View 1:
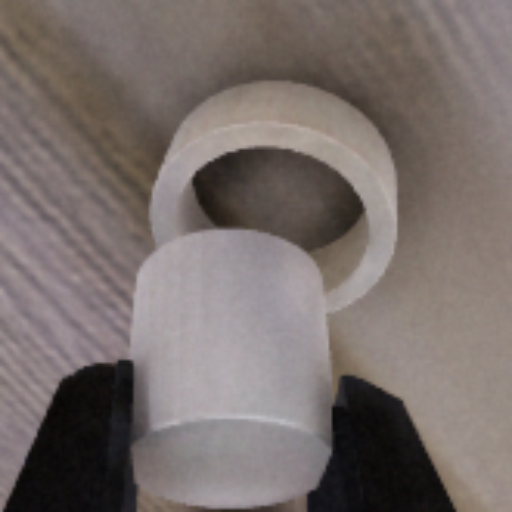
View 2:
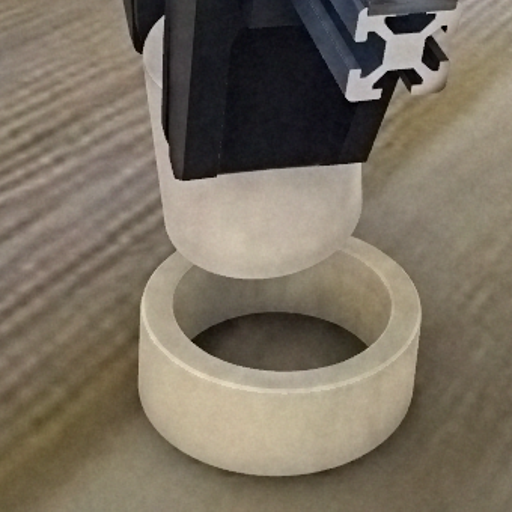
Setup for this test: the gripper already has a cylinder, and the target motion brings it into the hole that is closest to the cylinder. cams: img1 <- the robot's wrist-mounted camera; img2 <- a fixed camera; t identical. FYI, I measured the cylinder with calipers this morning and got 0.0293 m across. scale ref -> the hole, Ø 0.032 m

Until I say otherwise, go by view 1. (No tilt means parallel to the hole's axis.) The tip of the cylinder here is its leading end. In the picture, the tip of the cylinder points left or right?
left
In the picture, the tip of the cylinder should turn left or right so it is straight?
right
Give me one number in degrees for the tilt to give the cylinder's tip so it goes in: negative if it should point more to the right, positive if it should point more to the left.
-10°
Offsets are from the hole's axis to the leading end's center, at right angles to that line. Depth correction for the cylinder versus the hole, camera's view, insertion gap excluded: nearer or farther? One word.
nearer
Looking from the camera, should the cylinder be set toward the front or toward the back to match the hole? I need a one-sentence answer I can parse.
It should be set toward the front.
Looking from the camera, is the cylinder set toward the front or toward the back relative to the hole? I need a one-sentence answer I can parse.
It is set toward the back.
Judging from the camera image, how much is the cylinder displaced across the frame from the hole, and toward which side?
4.6 mm toward the left
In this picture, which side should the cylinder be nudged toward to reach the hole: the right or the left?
It should be nudged toward the right.
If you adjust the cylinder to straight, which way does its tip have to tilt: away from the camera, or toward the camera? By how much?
Away from the camera, 9 degrees
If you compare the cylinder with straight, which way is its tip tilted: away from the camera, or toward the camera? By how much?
Toward the camera, 9 degrees
